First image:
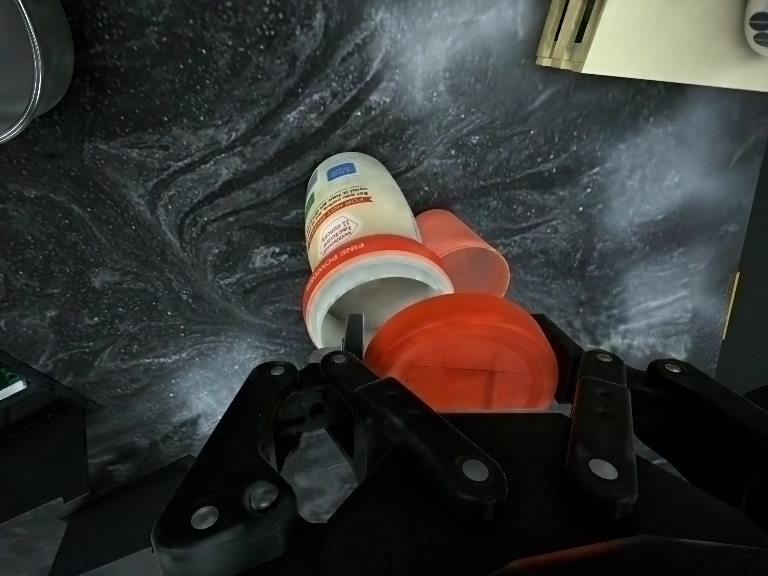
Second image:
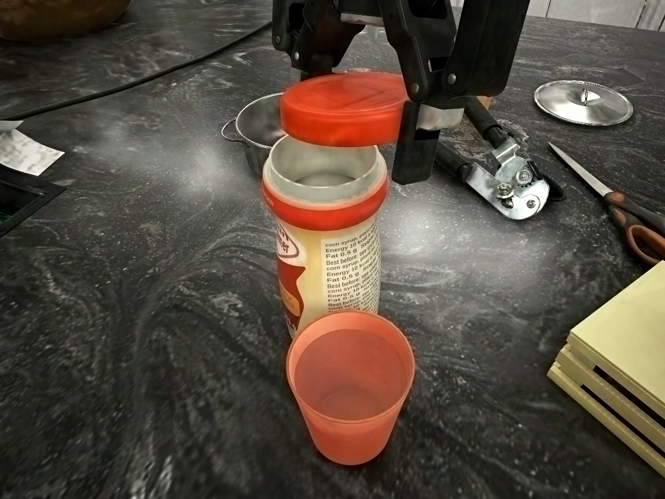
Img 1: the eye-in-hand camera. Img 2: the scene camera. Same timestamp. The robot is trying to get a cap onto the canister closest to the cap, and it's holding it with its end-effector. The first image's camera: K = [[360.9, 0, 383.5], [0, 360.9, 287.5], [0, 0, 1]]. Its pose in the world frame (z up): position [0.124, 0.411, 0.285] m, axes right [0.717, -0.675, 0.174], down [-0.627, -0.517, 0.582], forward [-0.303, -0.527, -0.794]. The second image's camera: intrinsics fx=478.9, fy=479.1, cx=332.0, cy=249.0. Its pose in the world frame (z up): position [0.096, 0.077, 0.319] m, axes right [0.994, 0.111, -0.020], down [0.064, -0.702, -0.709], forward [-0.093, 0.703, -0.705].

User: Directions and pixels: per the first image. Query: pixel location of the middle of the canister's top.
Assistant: (386, 330)
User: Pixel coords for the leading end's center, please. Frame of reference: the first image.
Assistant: (453, 370)
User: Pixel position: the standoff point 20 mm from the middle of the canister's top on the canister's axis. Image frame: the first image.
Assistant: (395, 362)
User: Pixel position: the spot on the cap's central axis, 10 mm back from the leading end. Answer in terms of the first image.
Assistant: (458, 388)
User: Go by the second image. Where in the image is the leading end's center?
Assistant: (353, 118)
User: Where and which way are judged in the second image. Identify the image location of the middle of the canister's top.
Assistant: (323, 153)
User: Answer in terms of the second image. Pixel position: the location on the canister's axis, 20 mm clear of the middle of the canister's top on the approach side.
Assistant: (322, 122)
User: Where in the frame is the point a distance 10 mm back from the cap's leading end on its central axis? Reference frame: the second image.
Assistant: (353, 99)
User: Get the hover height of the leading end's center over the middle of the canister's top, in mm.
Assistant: 30.6 mm
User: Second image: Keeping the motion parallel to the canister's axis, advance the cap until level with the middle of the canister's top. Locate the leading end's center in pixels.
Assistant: (353, 168)
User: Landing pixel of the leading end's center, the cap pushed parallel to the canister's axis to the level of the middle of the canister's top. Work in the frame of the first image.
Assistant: (432, 320)
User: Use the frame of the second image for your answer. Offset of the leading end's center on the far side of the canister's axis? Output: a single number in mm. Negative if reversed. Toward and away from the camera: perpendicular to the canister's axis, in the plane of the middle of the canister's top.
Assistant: -14.6
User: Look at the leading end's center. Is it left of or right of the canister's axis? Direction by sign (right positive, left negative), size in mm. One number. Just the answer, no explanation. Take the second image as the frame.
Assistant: +16.5
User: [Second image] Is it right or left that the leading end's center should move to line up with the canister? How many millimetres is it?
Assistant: Left, 16.5 mm
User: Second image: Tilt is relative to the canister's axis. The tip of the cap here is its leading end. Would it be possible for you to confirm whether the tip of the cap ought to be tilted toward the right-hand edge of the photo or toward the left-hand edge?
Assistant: It ought to be tilted toward the left-hand edge.
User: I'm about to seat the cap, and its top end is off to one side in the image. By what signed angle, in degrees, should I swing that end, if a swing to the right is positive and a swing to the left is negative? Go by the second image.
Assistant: 2°
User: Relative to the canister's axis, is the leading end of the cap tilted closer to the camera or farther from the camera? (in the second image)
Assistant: Closer
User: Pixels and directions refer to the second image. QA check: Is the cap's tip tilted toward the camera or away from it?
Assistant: The tip is tilted 10° toward the camera.
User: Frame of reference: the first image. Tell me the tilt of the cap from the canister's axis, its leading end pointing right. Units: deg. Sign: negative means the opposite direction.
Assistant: +7
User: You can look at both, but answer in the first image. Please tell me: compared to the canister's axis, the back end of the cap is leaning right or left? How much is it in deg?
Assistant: Left, 7°
